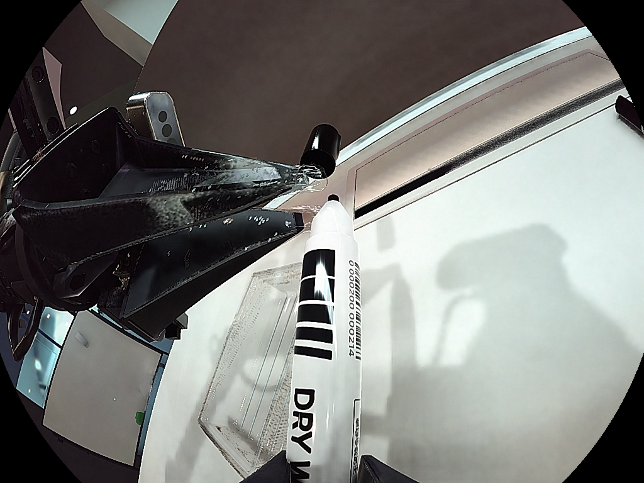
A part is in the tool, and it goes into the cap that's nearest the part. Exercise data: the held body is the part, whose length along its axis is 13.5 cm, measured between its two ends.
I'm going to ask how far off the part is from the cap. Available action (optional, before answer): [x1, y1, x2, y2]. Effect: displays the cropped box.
[270, 100, 420, 250]
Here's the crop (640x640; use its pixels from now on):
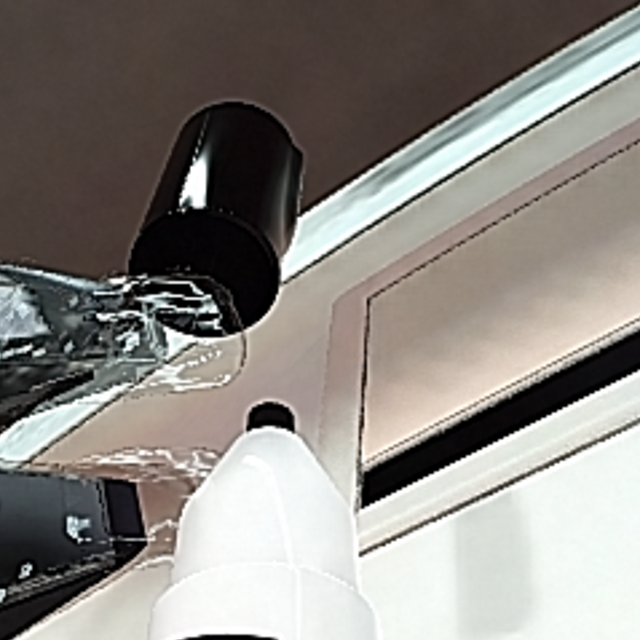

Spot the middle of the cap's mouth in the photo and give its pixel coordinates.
[203, 275]

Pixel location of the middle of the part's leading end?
[271, 403]

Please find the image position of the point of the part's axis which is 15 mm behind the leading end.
[267, 542]

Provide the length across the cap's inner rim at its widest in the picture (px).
137 px

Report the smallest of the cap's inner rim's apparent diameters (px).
116 px

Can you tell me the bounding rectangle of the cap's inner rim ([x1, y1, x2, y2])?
[136, 214, 272, 332]

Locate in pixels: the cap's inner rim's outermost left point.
[135, 264]

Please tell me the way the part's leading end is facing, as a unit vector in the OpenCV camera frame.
[0.05, -0.80, 0.60]

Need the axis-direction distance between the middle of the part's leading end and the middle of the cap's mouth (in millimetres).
20.0 mm

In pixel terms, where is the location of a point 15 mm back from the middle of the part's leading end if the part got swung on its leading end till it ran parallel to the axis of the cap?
[256, 529]

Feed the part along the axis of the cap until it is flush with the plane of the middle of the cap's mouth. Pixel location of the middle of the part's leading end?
[285, 283]

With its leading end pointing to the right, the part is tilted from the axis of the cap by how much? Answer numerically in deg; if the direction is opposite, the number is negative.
-3.9

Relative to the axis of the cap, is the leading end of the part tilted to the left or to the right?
Left

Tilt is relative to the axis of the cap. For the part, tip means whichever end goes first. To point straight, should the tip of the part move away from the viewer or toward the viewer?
away

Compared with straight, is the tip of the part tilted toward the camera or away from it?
The tip is tilted 4.5° toward the camera.
